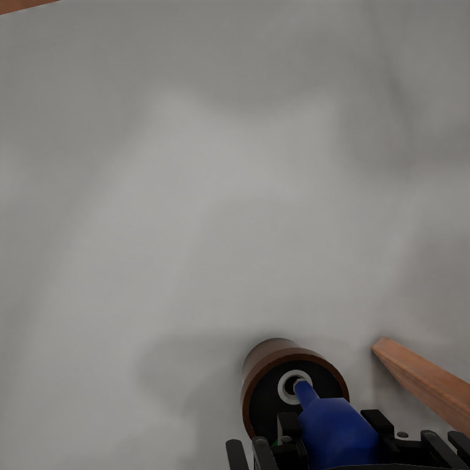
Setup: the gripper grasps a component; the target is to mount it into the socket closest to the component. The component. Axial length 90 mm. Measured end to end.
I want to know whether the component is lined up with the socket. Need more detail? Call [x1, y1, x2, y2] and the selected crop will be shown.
[240, 330, 340, 430]
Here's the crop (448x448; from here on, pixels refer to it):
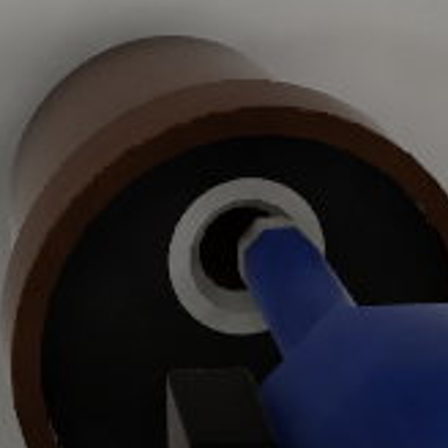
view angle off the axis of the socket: 29 degrees

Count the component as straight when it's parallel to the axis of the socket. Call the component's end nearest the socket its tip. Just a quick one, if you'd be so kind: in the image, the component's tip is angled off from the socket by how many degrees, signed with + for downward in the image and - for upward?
+6°
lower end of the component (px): (270, 248)

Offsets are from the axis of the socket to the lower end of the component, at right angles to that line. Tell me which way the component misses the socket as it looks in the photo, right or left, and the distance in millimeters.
Right, 2.9 millimeters

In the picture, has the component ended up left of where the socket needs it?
No
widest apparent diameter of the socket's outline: 110 px
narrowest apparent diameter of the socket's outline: 102 px
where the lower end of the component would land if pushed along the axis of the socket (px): (267, 243)

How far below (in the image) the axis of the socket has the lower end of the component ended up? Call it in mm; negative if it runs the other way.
-1.7

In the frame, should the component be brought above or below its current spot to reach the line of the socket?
Below
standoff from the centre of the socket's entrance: 1.6 mm

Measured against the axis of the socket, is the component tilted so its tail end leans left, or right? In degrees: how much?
left, 5 degrees
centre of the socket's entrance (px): (246, 256)
